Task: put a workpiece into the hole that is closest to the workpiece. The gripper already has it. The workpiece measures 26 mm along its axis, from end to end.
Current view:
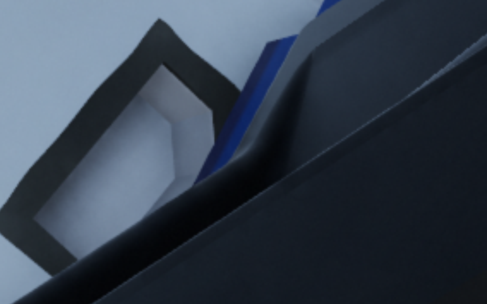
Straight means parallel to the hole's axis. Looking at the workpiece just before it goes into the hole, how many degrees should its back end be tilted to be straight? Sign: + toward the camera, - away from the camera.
+11°

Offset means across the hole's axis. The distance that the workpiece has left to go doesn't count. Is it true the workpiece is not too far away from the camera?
No

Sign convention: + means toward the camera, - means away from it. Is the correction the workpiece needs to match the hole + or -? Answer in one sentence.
The correction is +.
